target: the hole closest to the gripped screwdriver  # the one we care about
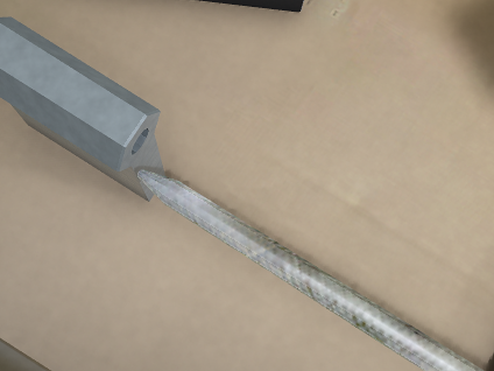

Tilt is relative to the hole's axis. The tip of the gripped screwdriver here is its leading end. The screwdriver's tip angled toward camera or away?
away
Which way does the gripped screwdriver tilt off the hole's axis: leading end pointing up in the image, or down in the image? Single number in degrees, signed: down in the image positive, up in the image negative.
+1
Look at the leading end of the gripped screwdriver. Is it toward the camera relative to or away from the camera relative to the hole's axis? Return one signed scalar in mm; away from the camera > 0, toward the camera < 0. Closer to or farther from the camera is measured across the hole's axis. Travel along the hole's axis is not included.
+2.4
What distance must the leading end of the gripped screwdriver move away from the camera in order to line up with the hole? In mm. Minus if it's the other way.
-2.4
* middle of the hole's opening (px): [140, 141]
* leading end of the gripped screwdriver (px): [140, 173]
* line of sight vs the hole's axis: 76 degrees
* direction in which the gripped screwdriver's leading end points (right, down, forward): [-0.78, -0.50, 0.38]
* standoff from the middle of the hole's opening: 3.0 mm
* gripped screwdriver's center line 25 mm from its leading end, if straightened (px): [243, 238]
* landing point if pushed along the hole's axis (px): [128, 165]
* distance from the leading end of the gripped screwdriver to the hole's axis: 5.9 mm
